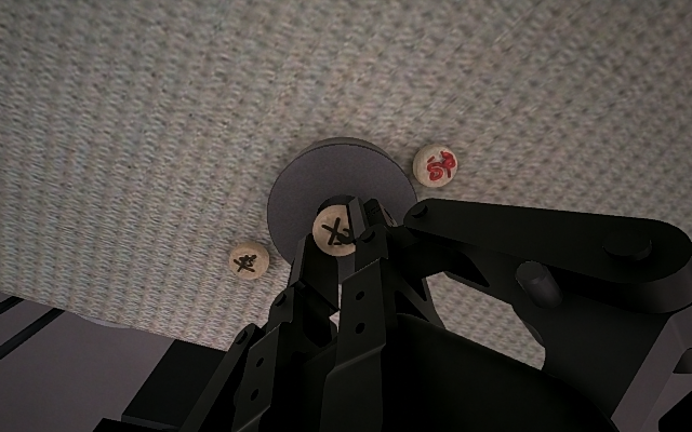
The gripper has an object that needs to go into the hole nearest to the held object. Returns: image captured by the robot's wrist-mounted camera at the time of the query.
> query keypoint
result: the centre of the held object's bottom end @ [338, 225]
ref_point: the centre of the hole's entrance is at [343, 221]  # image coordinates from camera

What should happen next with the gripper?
Swing the object's back end 2° to the left and 4° toward the viewer, pivoting on its leading end. Shift the object 0.2 cm to the right and 0.2 cm away from the viewer. Then guide it straight in.
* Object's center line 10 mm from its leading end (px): [339, 235]
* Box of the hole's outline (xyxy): [315, 194, 370, 245]
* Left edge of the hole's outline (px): [315, 220]
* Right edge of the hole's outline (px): [370, 221]
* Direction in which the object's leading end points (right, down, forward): [-0.05, -0.42, 0.90]
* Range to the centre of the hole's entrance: 15.8 cm
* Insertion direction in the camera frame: [-0.01, -0.37, 0.93]
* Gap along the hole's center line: 1.2 cm
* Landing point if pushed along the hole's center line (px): [338, 217]
